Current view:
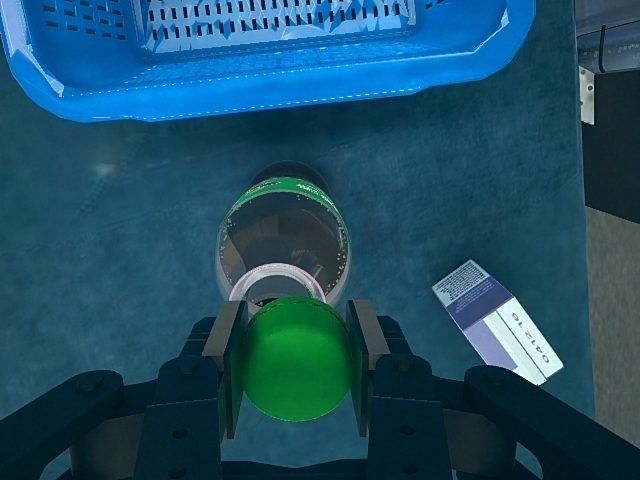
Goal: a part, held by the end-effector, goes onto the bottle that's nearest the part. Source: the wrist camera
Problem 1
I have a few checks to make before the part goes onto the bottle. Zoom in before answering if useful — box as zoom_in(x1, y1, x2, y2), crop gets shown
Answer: zoom_in(190, 230, 410, 450)
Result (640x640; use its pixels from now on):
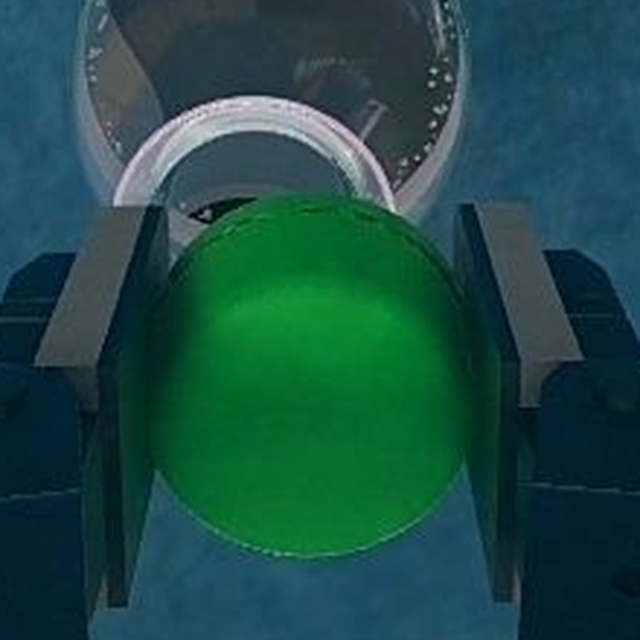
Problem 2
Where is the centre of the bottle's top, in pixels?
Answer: (248, 294)
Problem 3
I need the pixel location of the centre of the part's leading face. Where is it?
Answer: (310, 329)
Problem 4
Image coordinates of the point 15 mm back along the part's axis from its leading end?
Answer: (311, 417)
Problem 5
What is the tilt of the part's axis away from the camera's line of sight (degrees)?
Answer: 31°
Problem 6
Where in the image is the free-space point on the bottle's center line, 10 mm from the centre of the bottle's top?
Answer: (243, 337)
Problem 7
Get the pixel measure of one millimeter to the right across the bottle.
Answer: 9.6
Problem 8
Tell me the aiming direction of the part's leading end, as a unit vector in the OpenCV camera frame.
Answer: [-0.05, -0.34, 0.94]
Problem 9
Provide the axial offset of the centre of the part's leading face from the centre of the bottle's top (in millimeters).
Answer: 8.5 mm
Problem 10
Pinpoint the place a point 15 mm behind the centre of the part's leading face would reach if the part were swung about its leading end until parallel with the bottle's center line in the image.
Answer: (309, 402)
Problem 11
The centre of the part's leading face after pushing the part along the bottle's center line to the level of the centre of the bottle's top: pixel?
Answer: (311, 294)
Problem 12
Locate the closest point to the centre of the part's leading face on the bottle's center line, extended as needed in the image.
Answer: (244, 330)
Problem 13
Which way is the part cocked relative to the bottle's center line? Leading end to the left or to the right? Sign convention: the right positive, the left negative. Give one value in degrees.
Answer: -1
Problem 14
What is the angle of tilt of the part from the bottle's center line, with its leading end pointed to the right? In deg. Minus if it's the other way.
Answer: -1
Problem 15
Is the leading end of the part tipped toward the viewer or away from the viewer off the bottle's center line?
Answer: Toward
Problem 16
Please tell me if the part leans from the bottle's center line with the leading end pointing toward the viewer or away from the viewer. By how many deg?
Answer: Toward, 6°
